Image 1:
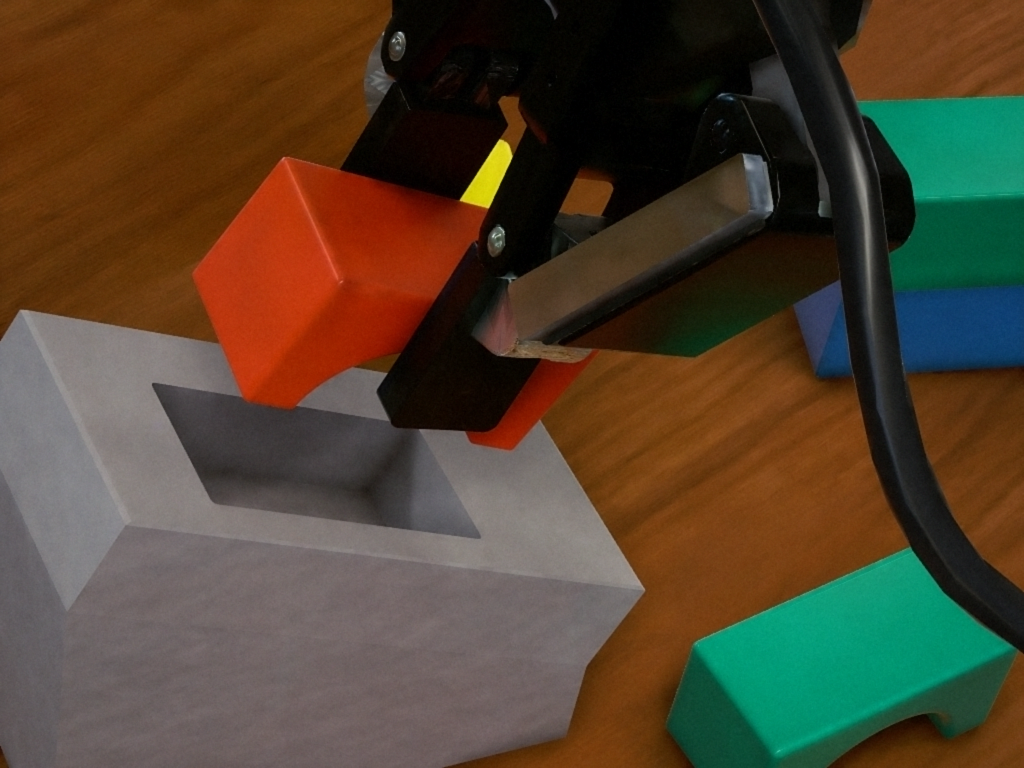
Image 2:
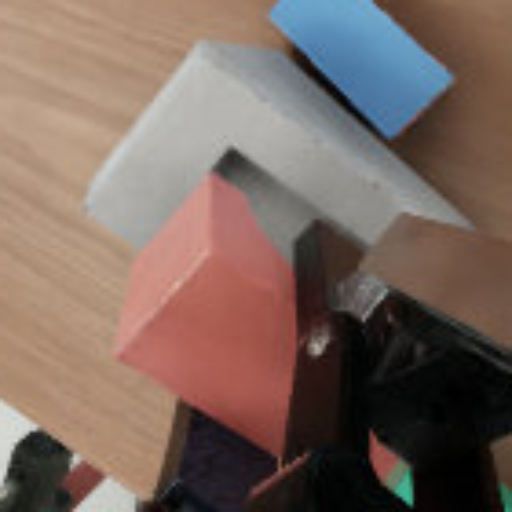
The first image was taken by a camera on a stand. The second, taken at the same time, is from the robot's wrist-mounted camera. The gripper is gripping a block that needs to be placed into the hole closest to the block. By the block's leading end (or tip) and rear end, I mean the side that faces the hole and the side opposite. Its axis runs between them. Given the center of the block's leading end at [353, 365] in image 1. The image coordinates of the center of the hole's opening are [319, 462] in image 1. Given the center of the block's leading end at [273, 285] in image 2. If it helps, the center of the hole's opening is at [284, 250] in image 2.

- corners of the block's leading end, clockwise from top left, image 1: [188, 273], [454, 331], [512, 454], [242, 403]
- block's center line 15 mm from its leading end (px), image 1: [402, 307]
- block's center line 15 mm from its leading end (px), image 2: [279, 331]
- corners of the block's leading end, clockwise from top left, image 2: [211, 168], [408, 308], [328, 389], [131, 260]
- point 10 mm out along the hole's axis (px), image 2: [290, 270]
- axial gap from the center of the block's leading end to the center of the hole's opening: 23 mm
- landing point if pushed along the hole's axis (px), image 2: [262, 237]
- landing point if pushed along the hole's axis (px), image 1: [288, 459]

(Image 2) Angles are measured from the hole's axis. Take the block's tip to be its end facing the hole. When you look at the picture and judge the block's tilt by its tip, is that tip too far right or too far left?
The tip is too far right.

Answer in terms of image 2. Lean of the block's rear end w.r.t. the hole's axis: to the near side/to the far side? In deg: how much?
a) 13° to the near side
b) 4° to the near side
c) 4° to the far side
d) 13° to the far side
c

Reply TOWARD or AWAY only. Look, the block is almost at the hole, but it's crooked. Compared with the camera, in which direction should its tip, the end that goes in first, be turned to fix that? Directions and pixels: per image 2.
AWAY

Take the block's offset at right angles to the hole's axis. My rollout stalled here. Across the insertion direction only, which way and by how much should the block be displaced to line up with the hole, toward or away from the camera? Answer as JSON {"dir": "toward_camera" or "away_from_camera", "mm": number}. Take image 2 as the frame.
{"dir": "away_from_camera", "mm": 5}
